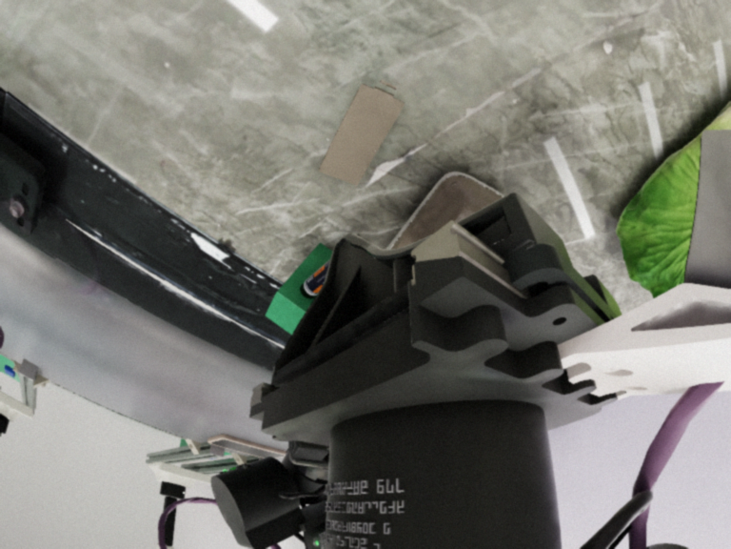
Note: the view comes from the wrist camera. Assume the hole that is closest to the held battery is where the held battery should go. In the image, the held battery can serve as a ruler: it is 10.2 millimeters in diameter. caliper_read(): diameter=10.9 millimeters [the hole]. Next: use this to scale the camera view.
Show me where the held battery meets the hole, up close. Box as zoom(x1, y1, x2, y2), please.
zoom(250, 240, 350, 340)
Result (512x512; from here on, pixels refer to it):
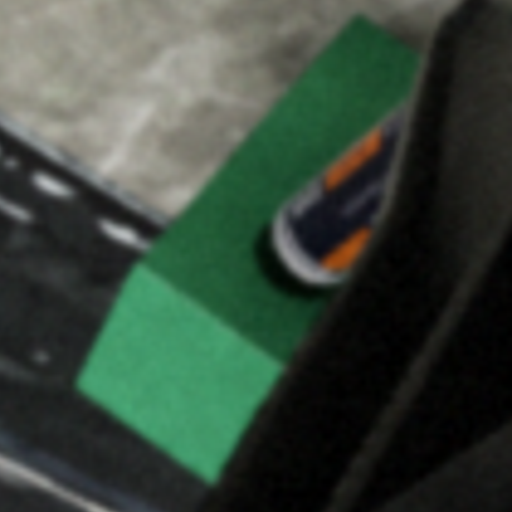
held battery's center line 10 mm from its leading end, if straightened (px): (345, 188)
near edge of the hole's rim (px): (280, 290)
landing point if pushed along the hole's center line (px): (303, 256)
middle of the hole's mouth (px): (300, 258)
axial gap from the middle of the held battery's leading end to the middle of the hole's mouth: 3 mm
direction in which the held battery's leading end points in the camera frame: [-0.61, 0.43, 0.66]
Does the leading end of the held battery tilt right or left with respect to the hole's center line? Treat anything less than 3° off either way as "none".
left
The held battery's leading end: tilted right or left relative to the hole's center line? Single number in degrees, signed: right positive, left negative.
-12
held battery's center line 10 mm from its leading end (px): (359, 203)
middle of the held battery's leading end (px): (311, 242)
